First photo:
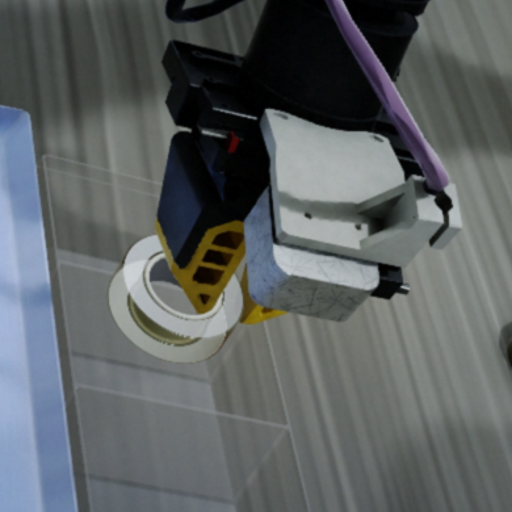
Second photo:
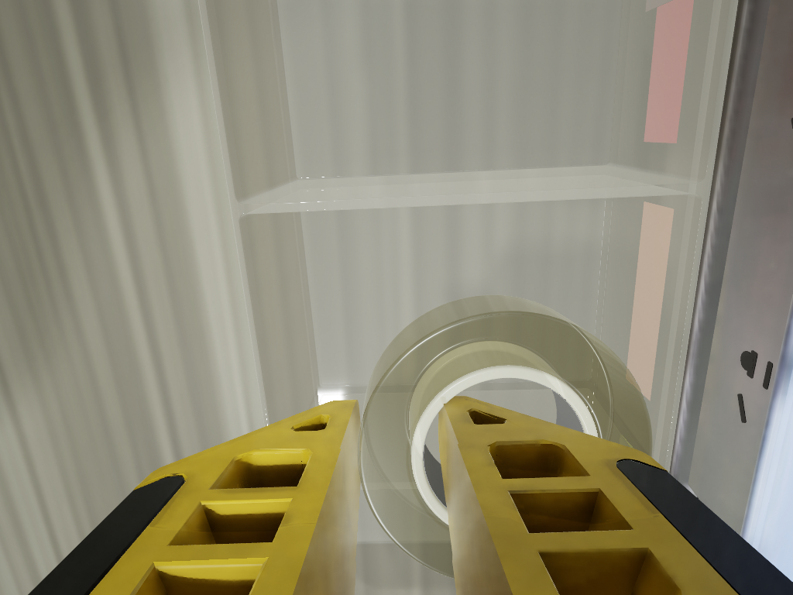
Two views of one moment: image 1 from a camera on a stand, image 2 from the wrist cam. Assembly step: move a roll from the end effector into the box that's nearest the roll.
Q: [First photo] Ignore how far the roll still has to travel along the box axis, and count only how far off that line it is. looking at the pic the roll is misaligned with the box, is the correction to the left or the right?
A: to the right

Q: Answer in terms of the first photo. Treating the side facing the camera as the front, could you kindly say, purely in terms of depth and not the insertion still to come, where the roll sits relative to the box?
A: Behind it

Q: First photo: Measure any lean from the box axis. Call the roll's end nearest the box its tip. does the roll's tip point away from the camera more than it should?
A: yes
